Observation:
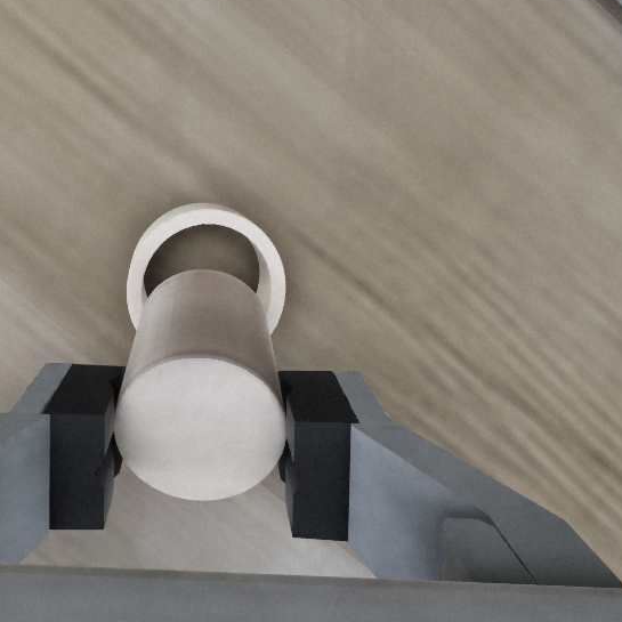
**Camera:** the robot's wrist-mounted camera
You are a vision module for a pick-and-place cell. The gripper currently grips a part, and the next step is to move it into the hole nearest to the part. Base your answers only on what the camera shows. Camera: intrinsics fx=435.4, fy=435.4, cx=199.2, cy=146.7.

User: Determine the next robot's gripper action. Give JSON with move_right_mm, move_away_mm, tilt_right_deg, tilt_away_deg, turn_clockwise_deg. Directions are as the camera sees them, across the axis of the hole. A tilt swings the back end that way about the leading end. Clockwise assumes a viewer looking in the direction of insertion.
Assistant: {"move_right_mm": 3.3, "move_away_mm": -4.7, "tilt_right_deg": 11, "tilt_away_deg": -11, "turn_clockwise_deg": 0}
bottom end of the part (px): (203, 325)
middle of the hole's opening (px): (207, 290)
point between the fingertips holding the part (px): (201, 399)
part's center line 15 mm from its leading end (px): (201, 372)

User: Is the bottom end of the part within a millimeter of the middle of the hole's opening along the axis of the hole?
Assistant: no
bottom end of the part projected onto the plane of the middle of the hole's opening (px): (200, 312)
